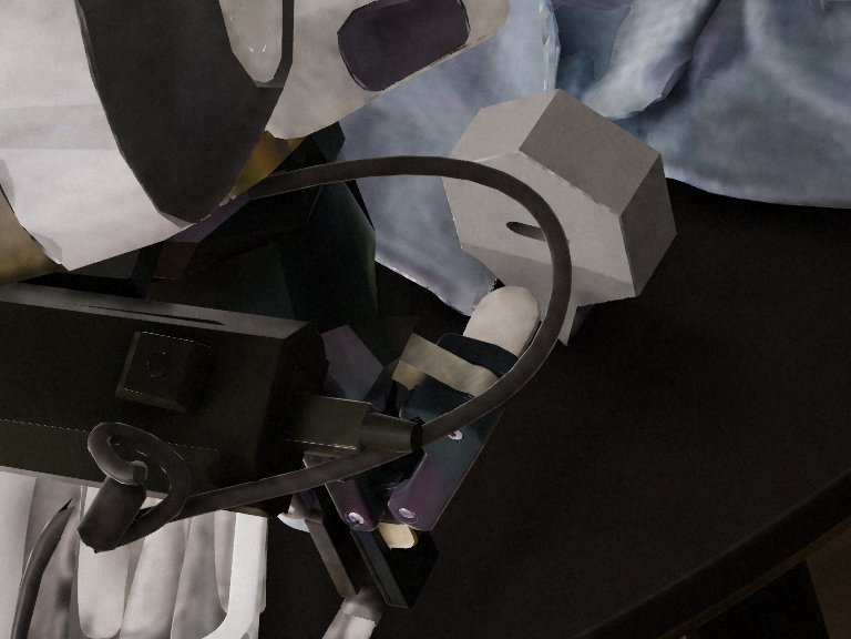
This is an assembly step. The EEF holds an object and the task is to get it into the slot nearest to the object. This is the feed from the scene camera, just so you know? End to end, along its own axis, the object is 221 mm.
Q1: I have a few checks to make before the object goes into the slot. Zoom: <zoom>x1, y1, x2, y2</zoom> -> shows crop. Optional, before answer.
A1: <zoom>430, 220, 630, 420</zoom>
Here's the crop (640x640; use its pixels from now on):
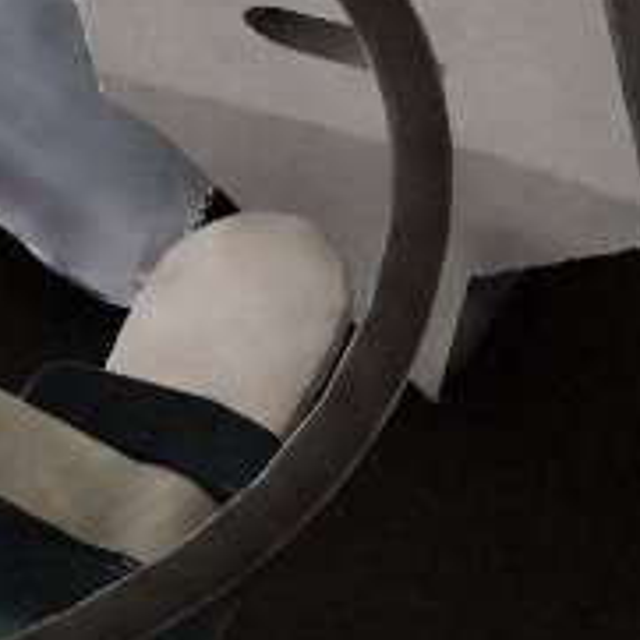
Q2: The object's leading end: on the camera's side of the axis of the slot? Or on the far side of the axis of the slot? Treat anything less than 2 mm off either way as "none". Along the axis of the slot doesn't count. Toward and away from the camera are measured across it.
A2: Far side
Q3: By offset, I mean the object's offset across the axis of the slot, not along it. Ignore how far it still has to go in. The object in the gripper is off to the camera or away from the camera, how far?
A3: Away from the camera, 11.3 mm.
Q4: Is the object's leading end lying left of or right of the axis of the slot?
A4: Right
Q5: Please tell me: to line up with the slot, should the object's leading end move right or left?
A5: Left
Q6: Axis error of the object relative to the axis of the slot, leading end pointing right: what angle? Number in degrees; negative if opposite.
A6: -6
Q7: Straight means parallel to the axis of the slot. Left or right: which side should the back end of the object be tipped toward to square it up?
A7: Left
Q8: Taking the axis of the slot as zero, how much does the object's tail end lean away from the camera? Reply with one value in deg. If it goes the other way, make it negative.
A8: 4
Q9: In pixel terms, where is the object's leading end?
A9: (289, 218)
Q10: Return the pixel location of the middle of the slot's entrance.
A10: (344, 44)
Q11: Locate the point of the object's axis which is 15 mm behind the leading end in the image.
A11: (226, 345)
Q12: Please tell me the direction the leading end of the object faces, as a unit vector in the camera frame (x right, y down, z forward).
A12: [0.40, -0.79, 0.45]
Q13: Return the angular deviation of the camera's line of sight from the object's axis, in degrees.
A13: 62°
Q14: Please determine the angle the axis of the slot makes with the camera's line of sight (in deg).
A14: 56°
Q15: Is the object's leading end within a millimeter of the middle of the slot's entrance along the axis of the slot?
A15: No
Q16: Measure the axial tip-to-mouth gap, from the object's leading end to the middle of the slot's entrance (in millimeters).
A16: 12.4 mm
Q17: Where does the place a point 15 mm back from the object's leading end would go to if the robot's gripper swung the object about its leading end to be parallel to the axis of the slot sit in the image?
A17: (215, 332)
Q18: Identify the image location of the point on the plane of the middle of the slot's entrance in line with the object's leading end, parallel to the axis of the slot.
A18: (349, 126)
